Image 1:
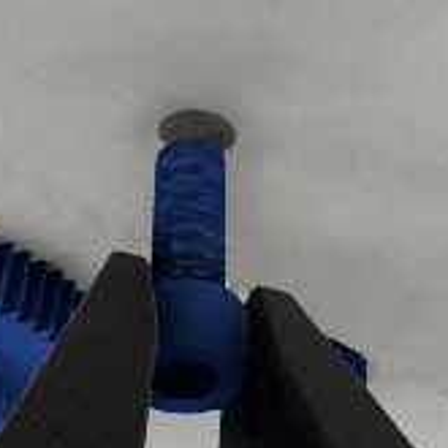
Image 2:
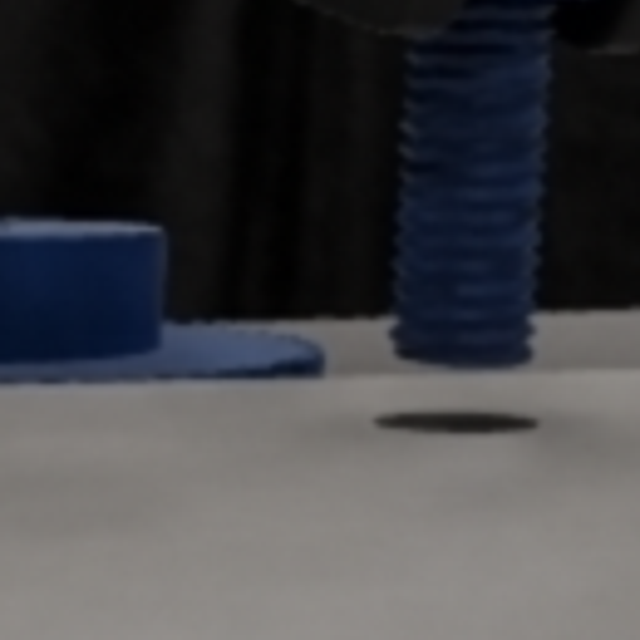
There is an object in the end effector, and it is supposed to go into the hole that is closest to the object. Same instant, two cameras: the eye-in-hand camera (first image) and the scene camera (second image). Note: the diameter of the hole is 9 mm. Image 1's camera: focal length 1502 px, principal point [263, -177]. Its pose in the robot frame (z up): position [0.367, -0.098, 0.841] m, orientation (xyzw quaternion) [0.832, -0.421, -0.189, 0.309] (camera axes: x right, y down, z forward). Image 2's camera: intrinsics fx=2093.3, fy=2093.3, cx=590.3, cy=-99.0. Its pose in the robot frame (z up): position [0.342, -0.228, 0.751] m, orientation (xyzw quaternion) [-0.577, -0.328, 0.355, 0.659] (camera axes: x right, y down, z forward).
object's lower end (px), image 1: [190, 160]
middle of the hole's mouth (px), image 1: [197, 134]
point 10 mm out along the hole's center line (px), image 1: [189, 207]
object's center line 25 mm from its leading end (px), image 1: [185, 353]
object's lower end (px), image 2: [460, 353]
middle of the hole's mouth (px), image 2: [456, 421]
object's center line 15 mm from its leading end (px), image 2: [479, 81]
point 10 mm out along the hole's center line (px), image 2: [462, 236]
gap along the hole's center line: 3.6 mm
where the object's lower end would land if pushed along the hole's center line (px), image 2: [458, 420]
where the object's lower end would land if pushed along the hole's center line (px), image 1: [193, 134]

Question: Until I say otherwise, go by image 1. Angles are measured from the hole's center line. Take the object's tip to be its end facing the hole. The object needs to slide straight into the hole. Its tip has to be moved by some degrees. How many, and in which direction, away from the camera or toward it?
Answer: 5 degrees, toward the camera.

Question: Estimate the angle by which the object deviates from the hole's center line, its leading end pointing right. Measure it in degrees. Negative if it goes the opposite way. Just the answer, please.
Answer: -4

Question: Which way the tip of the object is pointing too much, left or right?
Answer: It points too much to the left.

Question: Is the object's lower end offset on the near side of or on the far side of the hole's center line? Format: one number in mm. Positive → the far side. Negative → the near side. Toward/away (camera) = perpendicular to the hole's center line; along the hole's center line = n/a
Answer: +0.2
